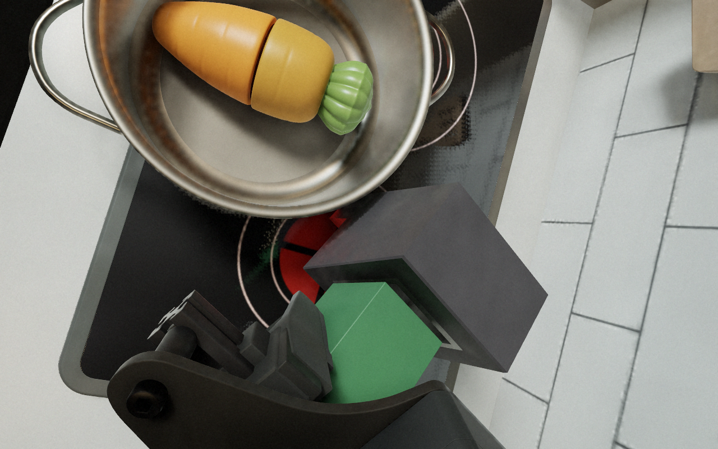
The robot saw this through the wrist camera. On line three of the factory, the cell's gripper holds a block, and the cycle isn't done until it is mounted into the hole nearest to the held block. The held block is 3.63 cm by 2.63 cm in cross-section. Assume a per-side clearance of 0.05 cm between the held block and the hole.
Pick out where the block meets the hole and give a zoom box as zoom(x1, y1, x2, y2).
zoom(310, 210, 540, 440)
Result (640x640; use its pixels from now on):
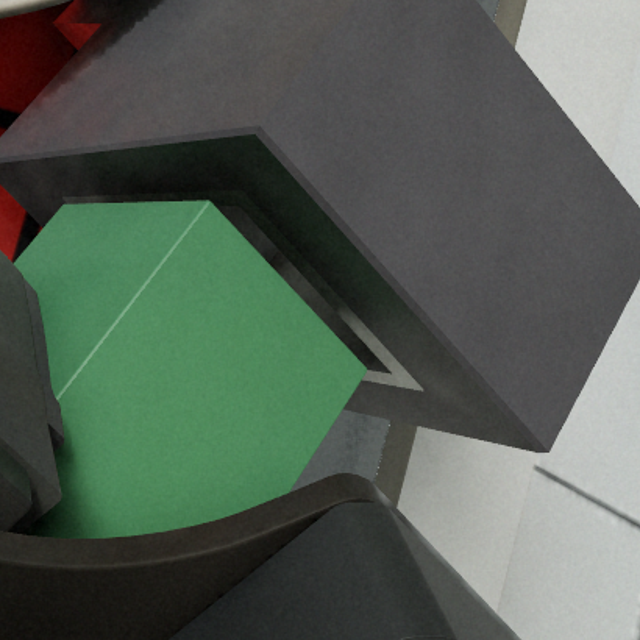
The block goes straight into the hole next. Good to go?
No. Move the block 2.5 mm right and 6.3 mm away from the camera. Then slide it straight in.
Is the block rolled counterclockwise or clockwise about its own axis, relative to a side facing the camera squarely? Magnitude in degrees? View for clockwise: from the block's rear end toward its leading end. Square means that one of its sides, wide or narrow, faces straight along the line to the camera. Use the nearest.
clockwise, 25 degrees
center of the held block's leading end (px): (202, 278)
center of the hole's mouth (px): (223, 284)
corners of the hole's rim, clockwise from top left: (83, 208), (238, 205), (392, 374), (212, 343)
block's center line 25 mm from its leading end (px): (68, 457)
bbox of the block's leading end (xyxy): [63, 198, 369, 369]
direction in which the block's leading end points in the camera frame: [0.60, -0.68, 0.42]
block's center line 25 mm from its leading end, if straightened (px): (69, 457)
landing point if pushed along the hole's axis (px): (217, 257)
